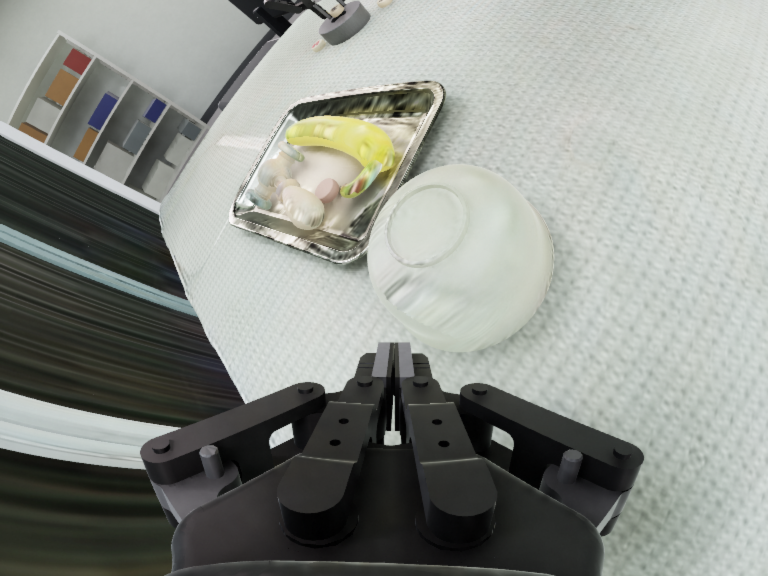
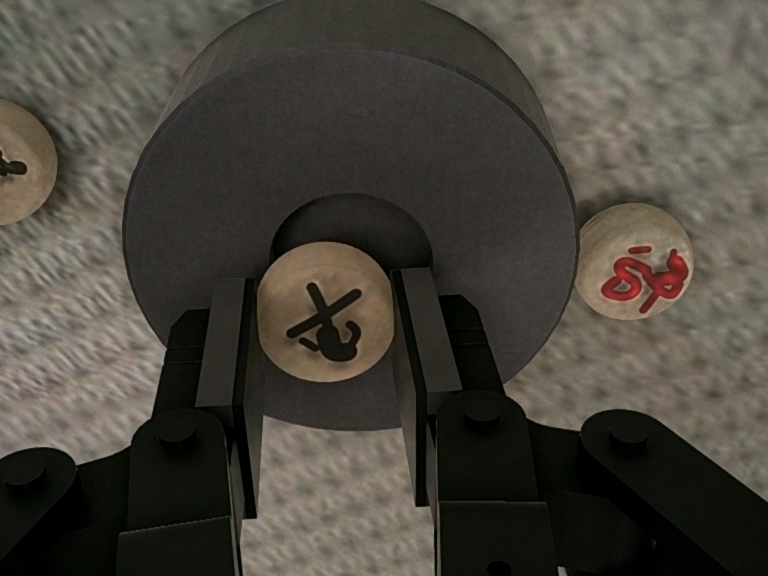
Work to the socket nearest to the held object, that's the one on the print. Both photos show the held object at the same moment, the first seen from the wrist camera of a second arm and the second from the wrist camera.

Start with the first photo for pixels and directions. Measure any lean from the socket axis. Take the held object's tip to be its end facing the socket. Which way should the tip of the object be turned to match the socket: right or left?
Left

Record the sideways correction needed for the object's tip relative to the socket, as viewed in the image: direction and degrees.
Left, 5.1°

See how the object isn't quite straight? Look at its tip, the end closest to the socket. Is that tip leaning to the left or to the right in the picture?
Right

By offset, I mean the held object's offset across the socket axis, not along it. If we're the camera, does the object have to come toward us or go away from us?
toward us

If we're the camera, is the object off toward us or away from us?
away from us

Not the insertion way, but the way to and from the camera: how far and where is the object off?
4 mm too far from the camera

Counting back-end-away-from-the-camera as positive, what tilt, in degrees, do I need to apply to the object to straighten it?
2.3 degrees

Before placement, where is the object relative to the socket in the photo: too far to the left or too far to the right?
It's too far to the right.
